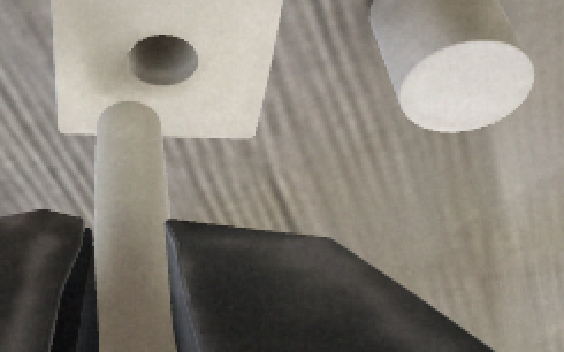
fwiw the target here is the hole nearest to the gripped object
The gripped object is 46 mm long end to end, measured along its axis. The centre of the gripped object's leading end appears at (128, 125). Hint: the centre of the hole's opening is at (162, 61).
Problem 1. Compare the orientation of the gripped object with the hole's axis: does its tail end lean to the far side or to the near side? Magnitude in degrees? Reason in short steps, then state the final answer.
If it were straight, the gripped object would be seen about 48° from end-on
It's seen about 37° from end-on
Its tail end leans 48 - 37 = 11° to the near side, so its leading end points to the far side
Final answer: Near side, 11 degrees
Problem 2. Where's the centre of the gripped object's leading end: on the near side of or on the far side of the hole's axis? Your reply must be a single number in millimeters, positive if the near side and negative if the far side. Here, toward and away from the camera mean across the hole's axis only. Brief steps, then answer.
Leading end at (128, 125), hole at (162, 61)
Gap along the axis ≈ 6.6 mm
Pushed straight in, it lands at (128, 89)
Its miss has a component of 27.4 px to the far side
Scale that way ≈ 5.24 px/mm
Offset = 27.4 / 5.24 = 5.2 mm
Final answer: -5.2
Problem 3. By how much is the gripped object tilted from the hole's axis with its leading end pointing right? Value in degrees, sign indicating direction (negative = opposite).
-1
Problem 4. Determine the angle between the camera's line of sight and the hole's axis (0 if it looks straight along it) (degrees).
43 degrees
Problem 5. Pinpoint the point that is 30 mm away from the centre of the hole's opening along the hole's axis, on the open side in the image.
(175, 254)
